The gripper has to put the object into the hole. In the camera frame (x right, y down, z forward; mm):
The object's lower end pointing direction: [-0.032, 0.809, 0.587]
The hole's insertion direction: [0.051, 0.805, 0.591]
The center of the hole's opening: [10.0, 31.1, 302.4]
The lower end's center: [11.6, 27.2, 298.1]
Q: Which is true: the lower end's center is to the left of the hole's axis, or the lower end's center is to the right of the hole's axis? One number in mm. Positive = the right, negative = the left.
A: 2

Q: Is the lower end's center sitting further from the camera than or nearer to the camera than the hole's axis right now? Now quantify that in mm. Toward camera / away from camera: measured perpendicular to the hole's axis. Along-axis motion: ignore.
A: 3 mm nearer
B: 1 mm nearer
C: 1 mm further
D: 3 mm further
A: B

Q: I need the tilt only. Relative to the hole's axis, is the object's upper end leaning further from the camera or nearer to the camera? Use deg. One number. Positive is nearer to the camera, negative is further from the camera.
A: 0

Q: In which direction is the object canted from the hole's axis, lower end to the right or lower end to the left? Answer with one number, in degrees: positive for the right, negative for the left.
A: -5
